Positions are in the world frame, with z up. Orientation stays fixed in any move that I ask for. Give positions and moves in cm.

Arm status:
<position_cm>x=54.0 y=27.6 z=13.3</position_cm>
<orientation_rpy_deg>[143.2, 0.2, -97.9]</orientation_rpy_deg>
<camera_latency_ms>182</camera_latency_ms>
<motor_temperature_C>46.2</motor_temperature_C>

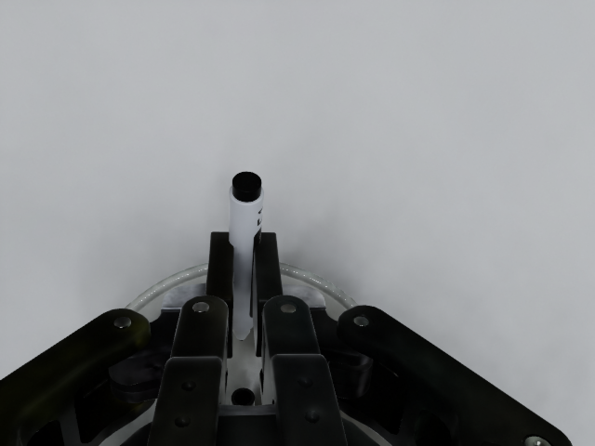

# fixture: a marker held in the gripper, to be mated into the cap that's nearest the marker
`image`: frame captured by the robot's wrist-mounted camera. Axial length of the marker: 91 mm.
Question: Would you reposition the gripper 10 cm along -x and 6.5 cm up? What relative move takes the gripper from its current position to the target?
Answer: x=-10.0 y=0.0 z=6.5
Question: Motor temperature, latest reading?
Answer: 46.2 C
